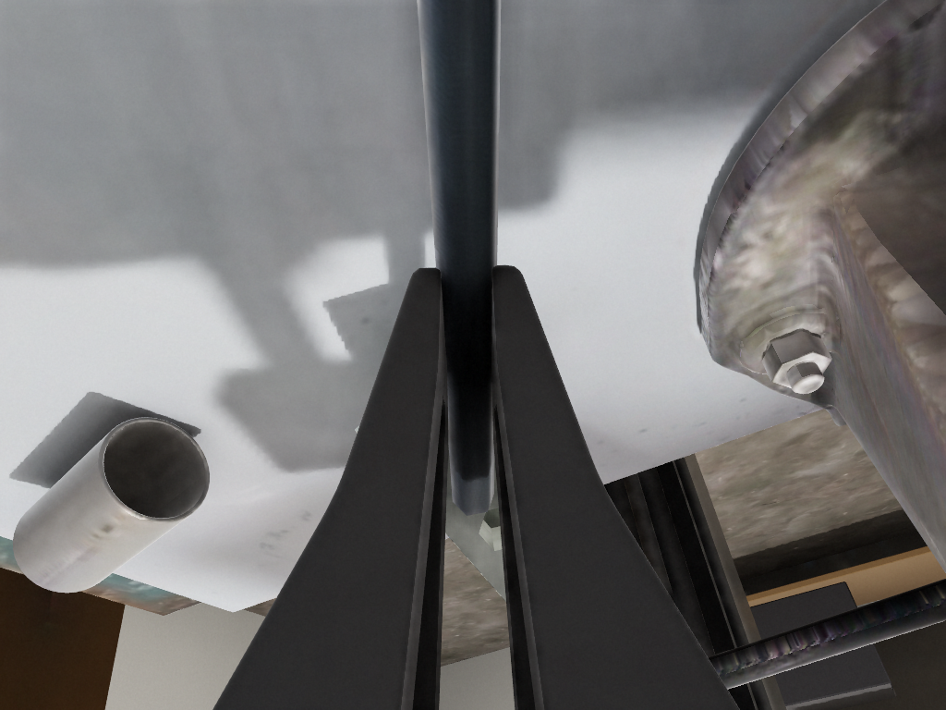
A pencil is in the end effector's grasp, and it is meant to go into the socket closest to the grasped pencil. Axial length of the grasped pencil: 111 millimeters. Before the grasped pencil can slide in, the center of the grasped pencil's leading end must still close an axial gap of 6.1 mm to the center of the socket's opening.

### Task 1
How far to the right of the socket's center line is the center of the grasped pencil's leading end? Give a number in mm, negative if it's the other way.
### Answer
-5.3
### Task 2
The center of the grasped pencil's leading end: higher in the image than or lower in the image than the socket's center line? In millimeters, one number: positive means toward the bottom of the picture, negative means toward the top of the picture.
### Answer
-6.2
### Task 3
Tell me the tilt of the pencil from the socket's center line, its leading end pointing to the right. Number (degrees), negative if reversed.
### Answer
1
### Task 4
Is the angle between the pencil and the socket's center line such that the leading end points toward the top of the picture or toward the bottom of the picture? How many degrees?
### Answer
Down, 37°
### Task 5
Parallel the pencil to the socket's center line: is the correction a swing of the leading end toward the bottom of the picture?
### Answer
No
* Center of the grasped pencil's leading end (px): (473, 498)
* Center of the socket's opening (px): (501, 528)
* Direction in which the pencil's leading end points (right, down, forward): [0.02, 0.67, 0.74]
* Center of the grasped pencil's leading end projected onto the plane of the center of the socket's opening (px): (473, 494)
